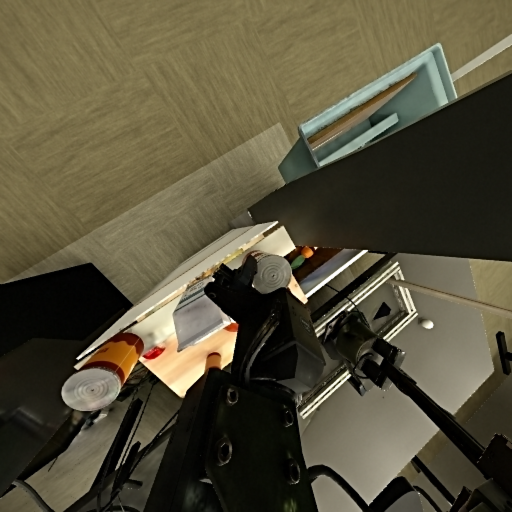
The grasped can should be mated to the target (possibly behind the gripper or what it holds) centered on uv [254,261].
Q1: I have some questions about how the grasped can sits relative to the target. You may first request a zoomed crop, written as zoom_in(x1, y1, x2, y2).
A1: zoom_in(180, 180, 330, 330)
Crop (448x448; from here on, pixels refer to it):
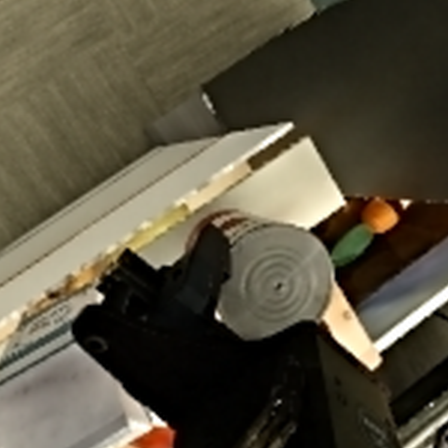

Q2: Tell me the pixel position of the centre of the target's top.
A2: [223, 243]

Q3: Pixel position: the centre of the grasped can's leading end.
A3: [229, 254]

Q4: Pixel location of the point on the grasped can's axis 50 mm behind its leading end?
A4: [266, 280]

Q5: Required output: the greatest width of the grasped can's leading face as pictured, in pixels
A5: 92 px

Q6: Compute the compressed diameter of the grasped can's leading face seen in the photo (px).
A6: 86 px

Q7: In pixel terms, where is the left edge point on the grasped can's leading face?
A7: [183, 257]

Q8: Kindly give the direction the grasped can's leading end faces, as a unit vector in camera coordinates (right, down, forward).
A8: [-0.26, -0.12, 0.96]

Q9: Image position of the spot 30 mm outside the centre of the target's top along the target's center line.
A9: [240, 255]

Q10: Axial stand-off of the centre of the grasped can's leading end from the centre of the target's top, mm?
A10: Hard to tell at this size: about 0 to 20 mm. A closer look would help.

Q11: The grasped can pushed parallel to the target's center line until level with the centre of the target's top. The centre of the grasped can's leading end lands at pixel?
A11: [222, 249]

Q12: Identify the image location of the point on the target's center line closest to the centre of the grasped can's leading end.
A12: [229, 247]

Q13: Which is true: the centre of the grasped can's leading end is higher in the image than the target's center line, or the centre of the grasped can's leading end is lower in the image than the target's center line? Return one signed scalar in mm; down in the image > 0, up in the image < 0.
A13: 3.3

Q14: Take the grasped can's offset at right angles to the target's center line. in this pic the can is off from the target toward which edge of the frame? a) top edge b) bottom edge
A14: b

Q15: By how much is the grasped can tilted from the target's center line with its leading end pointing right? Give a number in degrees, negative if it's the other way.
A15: -0.6
